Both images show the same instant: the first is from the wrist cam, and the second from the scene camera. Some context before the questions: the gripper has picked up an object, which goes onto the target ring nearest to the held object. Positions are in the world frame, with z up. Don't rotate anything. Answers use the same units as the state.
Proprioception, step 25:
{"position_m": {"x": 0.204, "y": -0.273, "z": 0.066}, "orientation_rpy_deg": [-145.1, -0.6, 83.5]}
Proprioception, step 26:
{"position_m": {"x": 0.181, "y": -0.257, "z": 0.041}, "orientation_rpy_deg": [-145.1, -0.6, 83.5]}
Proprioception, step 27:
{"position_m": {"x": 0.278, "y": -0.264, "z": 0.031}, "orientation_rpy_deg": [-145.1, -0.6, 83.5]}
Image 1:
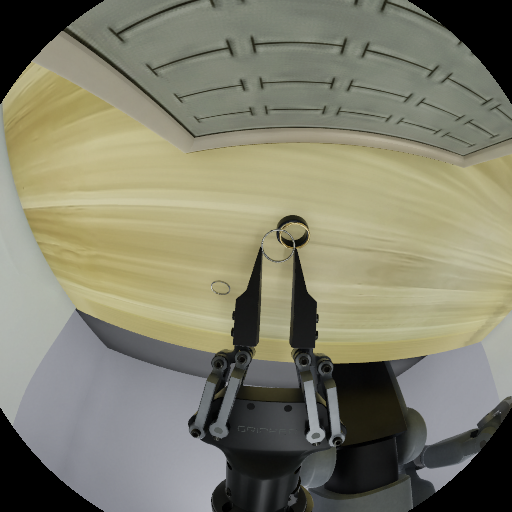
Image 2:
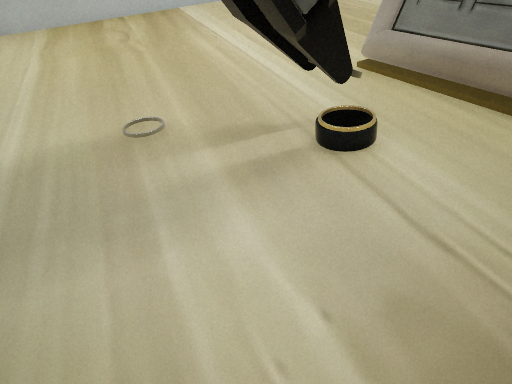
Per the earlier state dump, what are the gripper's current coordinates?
{"x": 0.278, "y": -0.264, "z": 0.031}
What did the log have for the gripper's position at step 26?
{"x": 0.181, "y": -0.257, "z": 0.041}
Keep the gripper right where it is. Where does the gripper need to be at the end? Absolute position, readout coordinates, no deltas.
{"x": 0.278, "y": -0.264, "z": 0.031}
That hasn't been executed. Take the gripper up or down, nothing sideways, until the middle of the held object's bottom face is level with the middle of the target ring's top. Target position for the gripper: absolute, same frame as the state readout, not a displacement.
{"x": 0.278, "y": -0.264, "z": 0.017}
